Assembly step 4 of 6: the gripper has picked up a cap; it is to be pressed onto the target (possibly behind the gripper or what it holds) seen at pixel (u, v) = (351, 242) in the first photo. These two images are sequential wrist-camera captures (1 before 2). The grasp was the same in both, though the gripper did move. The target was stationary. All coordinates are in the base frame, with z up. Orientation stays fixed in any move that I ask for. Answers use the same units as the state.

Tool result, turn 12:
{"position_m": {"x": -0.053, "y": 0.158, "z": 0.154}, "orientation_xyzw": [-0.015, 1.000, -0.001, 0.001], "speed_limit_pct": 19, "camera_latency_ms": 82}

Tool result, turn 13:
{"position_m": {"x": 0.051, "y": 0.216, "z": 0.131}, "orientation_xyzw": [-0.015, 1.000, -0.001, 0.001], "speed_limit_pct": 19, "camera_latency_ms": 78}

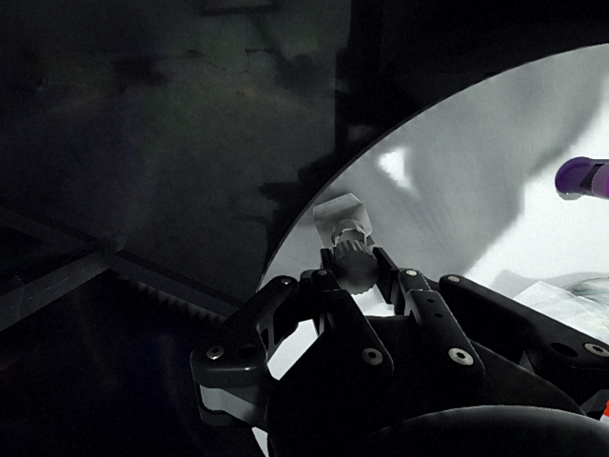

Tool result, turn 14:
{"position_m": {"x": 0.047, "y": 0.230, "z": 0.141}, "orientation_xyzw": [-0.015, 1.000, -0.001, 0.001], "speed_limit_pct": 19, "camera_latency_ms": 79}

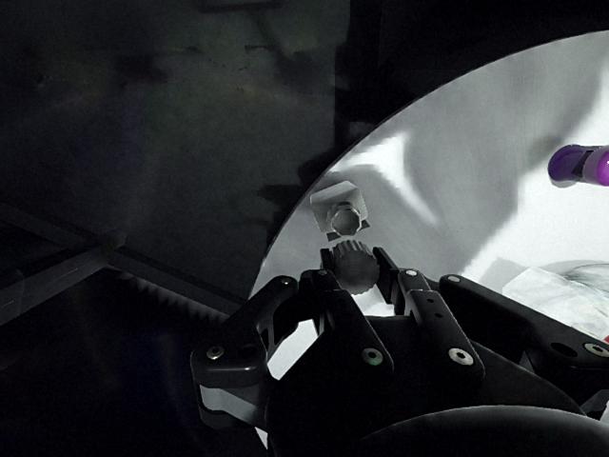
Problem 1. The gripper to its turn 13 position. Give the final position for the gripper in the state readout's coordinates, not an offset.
{"x": 0.051, "y": 0.216, "z": 0.131}
